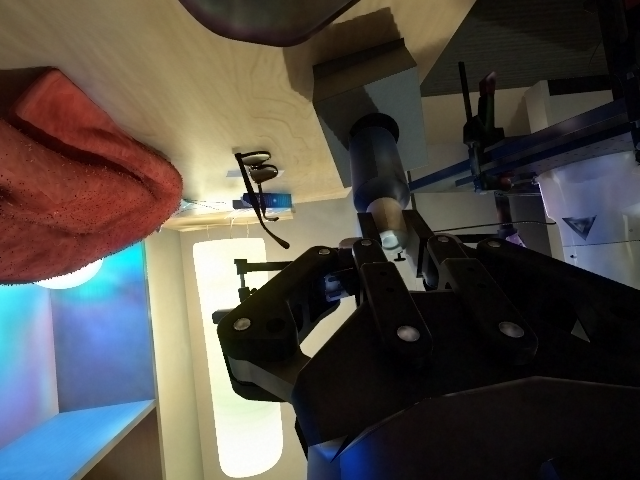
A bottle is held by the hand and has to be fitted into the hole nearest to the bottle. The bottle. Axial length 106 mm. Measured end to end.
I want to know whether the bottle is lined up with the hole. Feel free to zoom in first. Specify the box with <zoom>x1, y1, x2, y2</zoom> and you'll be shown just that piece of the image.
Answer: <zoom>270, 100, 480, 310</zoom>
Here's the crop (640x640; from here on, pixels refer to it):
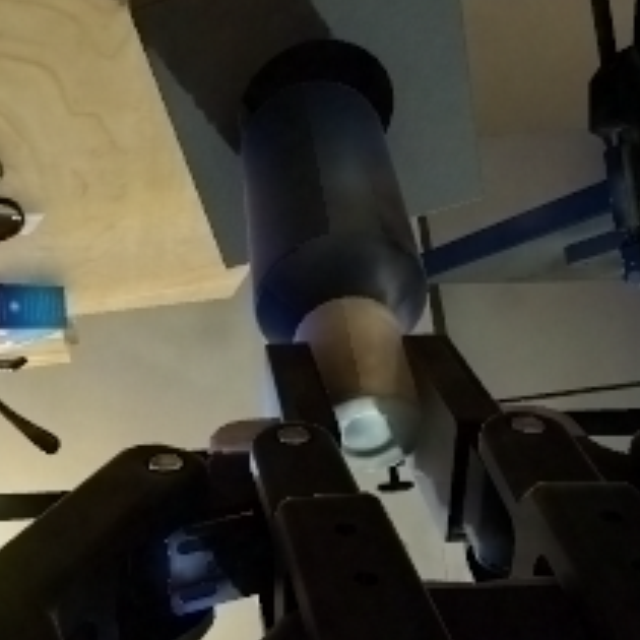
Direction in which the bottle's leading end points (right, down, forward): [0.01, -0.71, 0.70]
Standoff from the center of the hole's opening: 3.0 mm
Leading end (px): (310, 143)

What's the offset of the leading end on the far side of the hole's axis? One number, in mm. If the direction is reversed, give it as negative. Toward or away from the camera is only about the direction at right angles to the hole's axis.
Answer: 5.9

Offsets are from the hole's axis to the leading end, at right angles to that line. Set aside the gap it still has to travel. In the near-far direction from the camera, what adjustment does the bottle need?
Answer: Move it nearer the camera.

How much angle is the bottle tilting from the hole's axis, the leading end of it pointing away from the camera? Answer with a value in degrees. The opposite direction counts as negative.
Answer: 1

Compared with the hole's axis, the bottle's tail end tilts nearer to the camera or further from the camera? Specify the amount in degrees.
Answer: Nearer, 1°
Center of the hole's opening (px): (315, 113)
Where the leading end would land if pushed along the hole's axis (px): (308, 137)
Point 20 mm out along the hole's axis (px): (324, 154)

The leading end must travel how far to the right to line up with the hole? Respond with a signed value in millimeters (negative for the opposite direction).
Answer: 2.8
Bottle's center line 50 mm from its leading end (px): (335, 255)
